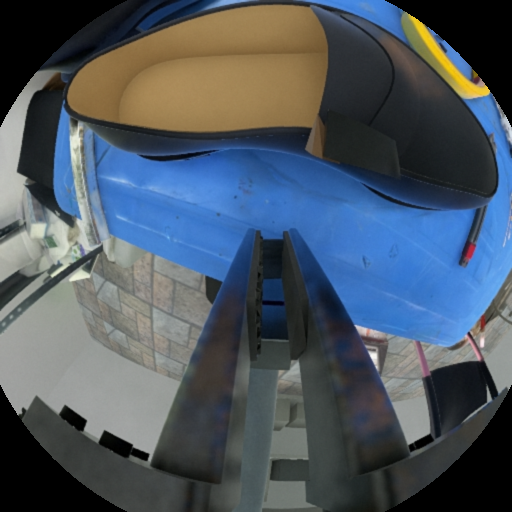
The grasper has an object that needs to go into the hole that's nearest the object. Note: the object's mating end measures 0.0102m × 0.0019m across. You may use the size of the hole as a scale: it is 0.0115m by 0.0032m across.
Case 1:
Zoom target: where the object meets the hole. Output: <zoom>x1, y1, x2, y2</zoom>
<zoom>220, 220, 320, 320</zoom>
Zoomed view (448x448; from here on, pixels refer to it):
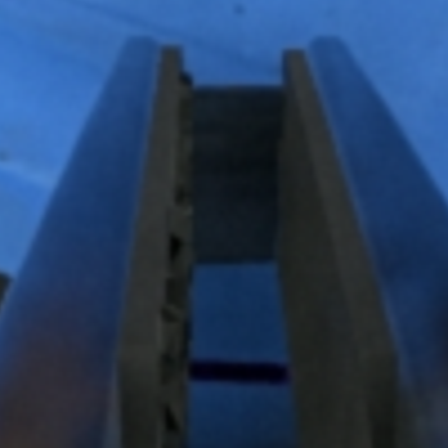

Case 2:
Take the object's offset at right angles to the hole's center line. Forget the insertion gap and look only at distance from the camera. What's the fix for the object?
Move it toward the camera.

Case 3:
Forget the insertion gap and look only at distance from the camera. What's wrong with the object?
Too far from the camera.

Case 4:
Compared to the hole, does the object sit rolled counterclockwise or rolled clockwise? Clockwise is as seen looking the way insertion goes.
Counterclockwise

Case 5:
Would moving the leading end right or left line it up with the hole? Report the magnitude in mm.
Right, 1 mm
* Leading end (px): (233, 264)
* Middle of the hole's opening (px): (236, 371)
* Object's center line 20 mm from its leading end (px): (238, 86)
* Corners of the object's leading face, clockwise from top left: (185, 264), (279, 260), (280, 263), (185, 268)
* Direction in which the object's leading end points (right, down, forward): [0.01, 0.90, 0.44]
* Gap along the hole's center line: 13 mm
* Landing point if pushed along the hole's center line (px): (230, 359)
